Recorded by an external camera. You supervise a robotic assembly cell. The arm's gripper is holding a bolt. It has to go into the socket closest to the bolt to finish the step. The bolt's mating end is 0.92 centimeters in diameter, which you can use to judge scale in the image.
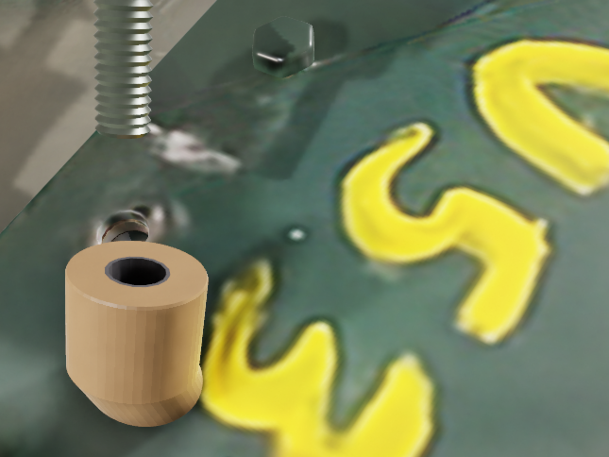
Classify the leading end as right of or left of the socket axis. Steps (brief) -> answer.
Leading end at (122, 133), socket at (137, 271)
Gap along the axis ≈ 27.2 mm
Pushed straight in, it lands at (118, 277)
Its miss has a component of 19.1 px left
Scale that way ≈ 5.31 px/mm
Offset = 19.1 / 5.31 = 3.6 mm
Final answer: Left

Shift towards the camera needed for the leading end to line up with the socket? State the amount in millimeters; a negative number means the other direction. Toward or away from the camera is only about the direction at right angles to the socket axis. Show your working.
Leading end at (122, 133), socket at (137, 271)
Gap along the axis ≈ 27.2 mm
Pushed straight in, it lands at (118, 277)
Its miss has a component of 7.0 px towards the camera
Scale that way ≈ 2.48 px/mm
Offset = 7.0 / 2.48 = 2.8 mm
Final answer: -2.8

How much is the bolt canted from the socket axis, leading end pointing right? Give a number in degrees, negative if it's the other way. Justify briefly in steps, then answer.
Leading end at (122, 133)
10 mm back along its center line: (123, 70)
If it were straight, that would be at (124, 71)
The difference has a component of 1.9 px left
At about 6.28 px/mm, that's 1.9 / 6.28 = 0.3 mm
Its rear end leans asin(0.3 / 10) = 2° that way, so its leading end points right
Final answer: 2

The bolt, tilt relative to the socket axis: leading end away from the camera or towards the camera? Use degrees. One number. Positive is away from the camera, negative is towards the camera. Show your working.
If it were straight, the bolt would be seen about 72° from end-on
It's seen about 78° from end-on
Its rear end leans 78 - 72 = 6° away from the camera, so its leading end points towards the camera
Final answer: -6
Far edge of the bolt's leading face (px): (123, 127)
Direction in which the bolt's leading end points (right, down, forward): [-0.06, 0.87, 0.48]
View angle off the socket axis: 62°
